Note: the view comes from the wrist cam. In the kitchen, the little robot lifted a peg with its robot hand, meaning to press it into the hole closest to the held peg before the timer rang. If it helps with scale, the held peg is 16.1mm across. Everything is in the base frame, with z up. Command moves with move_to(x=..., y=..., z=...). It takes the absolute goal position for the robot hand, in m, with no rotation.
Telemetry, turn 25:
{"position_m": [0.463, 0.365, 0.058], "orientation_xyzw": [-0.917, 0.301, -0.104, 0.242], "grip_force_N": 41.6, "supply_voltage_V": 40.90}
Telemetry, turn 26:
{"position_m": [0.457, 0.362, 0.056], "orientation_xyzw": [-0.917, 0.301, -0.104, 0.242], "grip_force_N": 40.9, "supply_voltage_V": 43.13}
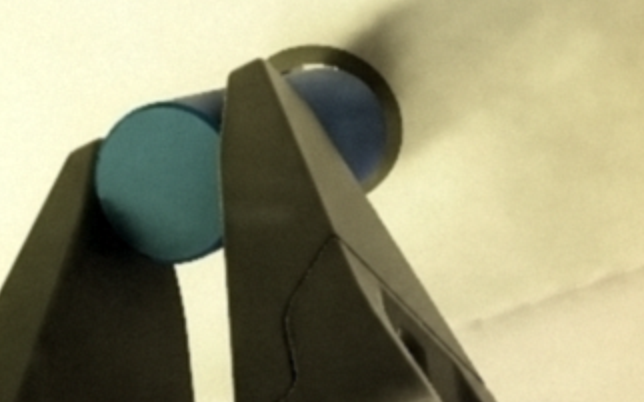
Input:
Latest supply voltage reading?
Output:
43.13 V

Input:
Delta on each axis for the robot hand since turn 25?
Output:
[-0.006, -0.003, -0.002]
